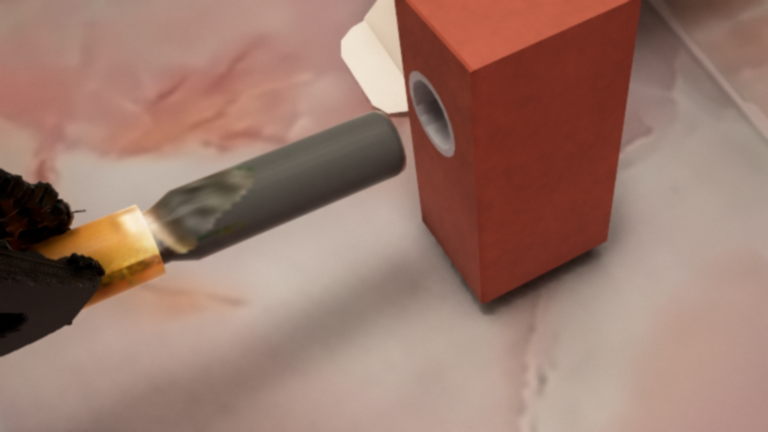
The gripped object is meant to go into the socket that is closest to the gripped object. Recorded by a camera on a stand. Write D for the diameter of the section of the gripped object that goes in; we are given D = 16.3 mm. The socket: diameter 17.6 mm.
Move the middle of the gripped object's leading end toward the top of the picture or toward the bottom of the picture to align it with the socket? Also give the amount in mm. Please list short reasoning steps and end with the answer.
Leading end at x=389, y=141, socket at x=431, y=114
Gap along the axis ≈ 11.1 mm
Pushed straight in, it lands at x=430, y=122
Its miss has a component of 7.4 px toward the bottom of the picture
Scale that way ≈ 4.25 px/mm
Offset = 7.4 / 4.25 = 1.7 mm
Final answer: 1.7 mm up
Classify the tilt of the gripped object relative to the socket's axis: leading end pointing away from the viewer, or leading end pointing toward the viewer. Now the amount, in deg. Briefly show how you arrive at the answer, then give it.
If it were straight, the gripped object would be seen about 76° from end-on
It's seen about 69° from end-on
Its back end leans 76 - 69 = 7° toward the viewer, so its leading end points away from the viewer
Final answer: 7 degrees away
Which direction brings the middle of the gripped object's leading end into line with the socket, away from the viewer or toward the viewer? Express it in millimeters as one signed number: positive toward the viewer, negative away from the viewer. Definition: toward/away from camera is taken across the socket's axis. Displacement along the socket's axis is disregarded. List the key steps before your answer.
Leading end at x=389, y=141, socket at x=431, y=114
Gap along the axis ≈ 11.1 mm
Pushed straight in, it lands at x=430, y=122
Its miss has a component of 4.0 px away from the viewer
Scale that way ≈ 1.27 px/mm
Offset = 4.0 / 1.27 = 3.1 mm
Final answer: 3.1
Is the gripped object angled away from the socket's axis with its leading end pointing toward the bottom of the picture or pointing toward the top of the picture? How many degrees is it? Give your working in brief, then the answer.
Leading end at x=389, y=141
50 mm back along its center line: x=190, y=222
If it were straight, that would be at x=192, y=231
The difference has a component of 9.0 px toward the top of the picture
At about 4.55 px/mm, that's 9.0 / 4.55 = 2.0 mm
Its back end leans asin(2.0 / 50) = 2° that way, so its leading end points toward the bottom of the picture
Final answer: 2 degrees down
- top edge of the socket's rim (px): x=415, y=79
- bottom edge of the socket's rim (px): x=446, y=149
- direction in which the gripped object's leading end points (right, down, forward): [0.87, -0.38, 0.32]
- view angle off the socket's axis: 73 degrees
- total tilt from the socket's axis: 7 degrees
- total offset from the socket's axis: 3.6 mm
